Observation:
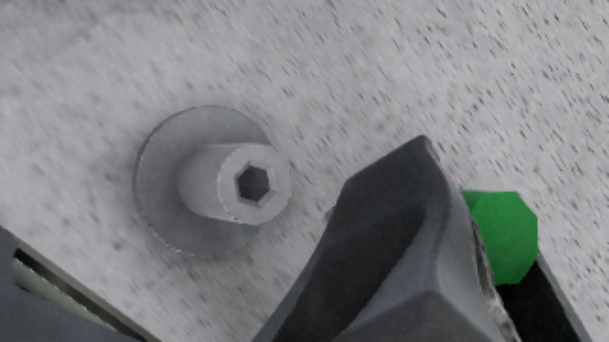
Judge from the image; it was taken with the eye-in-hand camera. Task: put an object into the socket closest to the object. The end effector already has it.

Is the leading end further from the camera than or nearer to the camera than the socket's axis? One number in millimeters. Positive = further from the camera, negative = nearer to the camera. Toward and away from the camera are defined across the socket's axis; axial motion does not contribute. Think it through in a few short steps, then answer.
Leading end at x=329, y=216, socket at x=255, y=184
Gap along the axis ≈ 25.8 mm
Pushed straight in, it lands at x=285, y=210
Its miss has a component of 32.1 px further from the camera
Scale that way ≈ 3.33 px/mm
Offset = 32.1 / 3.33 = 9.6 mm
Answer: +9.6
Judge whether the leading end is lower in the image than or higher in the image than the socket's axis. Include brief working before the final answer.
Leading end at x=329, y=216, socket at x=255, y=184
Gap along the axis ≈ 25.8 mm
Pushed straight in, it lands at x=285, y=210
Its miss has a component of 23.5 px toward the bottom of the picture
Scale that way ≈ 3.69 px/mm
Offset = 23.5 / 3.69 = 6.4 mm
Answer: lower
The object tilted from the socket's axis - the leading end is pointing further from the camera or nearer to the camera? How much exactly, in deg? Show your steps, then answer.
If it were straight, the object would be seen about 29° from end-on
It's seen about 25° from end-on
Its back end leans 29 - 25 = 4° nearer to the camera, so its leading end points further from the camera
Answer: further, 4°
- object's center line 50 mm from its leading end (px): x=435, y=229
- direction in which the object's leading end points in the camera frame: [-0.45, 0.11, 0.89]
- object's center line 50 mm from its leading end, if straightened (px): x=448, y=233
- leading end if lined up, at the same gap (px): x=297, y=187
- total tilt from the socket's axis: 4°
